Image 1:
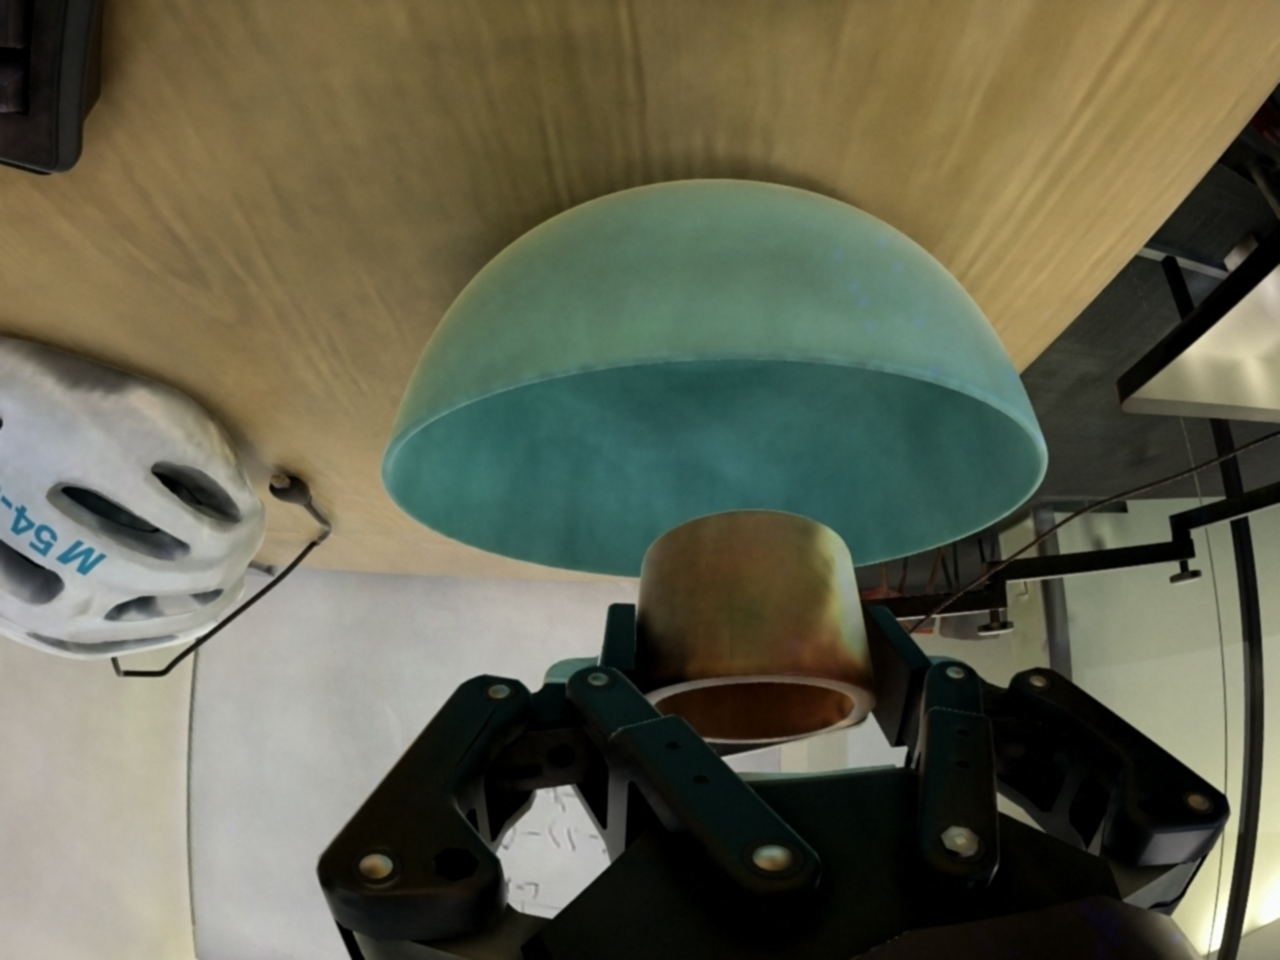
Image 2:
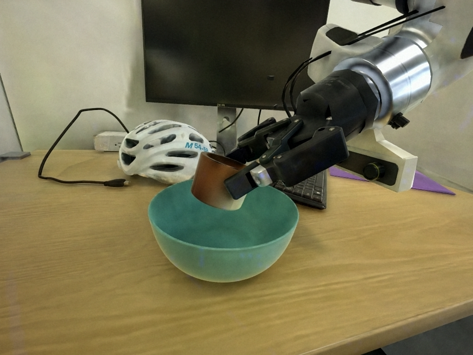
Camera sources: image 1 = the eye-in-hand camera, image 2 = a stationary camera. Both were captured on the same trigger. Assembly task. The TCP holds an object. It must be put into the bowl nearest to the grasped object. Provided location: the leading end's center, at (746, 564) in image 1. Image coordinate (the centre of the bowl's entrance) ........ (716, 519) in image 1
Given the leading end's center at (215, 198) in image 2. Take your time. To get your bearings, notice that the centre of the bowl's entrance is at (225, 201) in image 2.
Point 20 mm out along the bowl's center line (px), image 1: (718, 594)
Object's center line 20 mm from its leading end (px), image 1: (748, 629)
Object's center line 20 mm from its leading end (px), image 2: (221, 182)
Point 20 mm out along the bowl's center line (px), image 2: (226, 185)
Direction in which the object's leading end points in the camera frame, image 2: [-0.34, 0.92, 0.20]
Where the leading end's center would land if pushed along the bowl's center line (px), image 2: (215, 205)
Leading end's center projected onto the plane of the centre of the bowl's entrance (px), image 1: (745, 532)
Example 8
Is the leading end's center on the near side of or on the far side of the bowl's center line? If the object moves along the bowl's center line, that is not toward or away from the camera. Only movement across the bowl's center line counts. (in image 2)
Near side
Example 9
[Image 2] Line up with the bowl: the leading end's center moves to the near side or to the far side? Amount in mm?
12.4 mm to the far side
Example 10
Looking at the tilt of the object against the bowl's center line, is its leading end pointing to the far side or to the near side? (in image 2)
Near side
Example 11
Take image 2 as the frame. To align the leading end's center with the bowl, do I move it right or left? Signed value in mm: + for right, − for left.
+11.0
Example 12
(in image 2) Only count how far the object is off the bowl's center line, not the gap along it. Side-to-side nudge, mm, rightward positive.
11.0 mm
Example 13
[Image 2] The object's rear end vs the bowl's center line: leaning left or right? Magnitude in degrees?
17.0° right
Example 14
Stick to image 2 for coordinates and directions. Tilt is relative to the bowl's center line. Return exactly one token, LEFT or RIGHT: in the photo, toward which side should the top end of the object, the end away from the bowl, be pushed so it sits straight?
LEFT
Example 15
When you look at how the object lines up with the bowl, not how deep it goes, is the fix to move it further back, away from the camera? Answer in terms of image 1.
No
